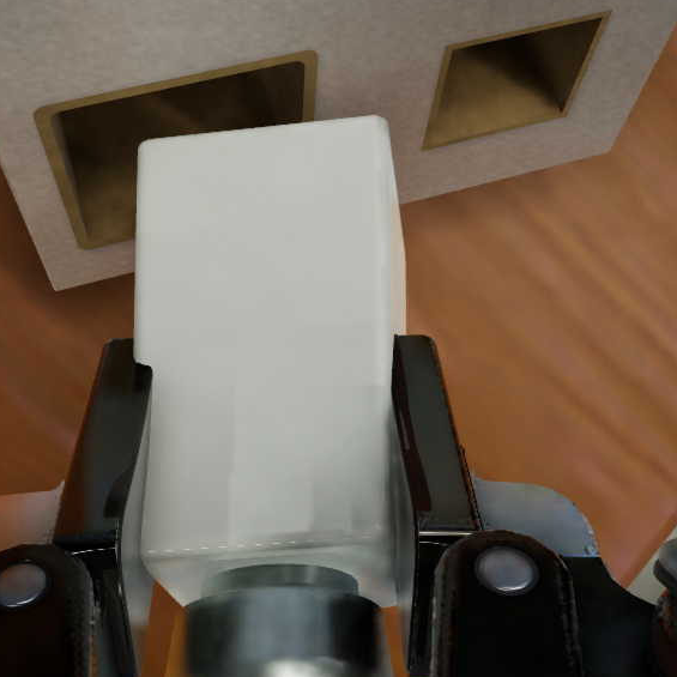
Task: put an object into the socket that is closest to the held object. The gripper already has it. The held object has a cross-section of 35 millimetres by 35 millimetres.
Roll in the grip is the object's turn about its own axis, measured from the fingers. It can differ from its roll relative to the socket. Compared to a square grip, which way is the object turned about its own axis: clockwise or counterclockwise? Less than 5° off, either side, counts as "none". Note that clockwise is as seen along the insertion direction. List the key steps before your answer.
Across its leading end, its midline runs from (169, 210) to (396, 187)
Square in the fingers, that would run from (165, 199) to (397, 198)
So it's rolled about 9° counterclockwise
Answer: counterclockwise
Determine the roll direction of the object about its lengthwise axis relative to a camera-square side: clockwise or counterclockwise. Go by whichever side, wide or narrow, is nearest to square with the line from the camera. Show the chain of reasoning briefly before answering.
Across its leading end, its midline runs from (169, 210) to (396, 187)
Square to the camera, that would run from (165, 198) to (396, 200)
So it's rolled about 10° counterclockwise
Answer: counterclockwise
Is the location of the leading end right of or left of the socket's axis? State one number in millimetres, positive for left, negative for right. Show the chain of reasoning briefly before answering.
Leading end at (282, 199), socket at (189, 158)
Gap along the axis ≈ 10.5 mm
Pushed straight in, it lands at (263, 144)
Its miss has a component of 74.7 px right
Scale that way ≈ 6.48 px/mm
Offset = 74.7 / 6.48 = 11.5 mm
Answer: -11.5
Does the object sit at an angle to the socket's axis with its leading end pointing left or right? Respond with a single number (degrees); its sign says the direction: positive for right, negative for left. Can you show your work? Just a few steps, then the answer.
Leading end at (282, 199)
50 mm back along its center line: (280, 523)
If it were straight, that would be at (391, 516)
The difference has a component of 107.6 px left
At about 7.97 px/mm, that's 107.6 / 7.97 = 13.5 mm
Its rear end leans asin(13.5 / 50) = 16° that way, so its leading end points right
Answer: 16
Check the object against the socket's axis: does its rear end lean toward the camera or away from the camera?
toward
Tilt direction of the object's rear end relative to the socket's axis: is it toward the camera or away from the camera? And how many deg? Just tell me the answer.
toward, 8°
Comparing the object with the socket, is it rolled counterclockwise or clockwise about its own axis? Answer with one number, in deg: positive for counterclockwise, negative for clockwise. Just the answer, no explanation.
10
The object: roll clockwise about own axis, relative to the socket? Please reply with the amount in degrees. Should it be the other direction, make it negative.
-10
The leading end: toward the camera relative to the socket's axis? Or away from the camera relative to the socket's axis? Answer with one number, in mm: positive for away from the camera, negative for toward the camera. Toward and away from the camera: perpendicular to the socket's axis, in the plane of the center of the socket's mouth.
2.3
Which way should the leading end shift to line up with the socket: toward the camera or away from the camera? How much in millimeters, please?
toward, 2.3 mm
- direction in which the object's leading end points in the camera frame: [-0.04, -0.82, 0.58]
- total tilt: 18°
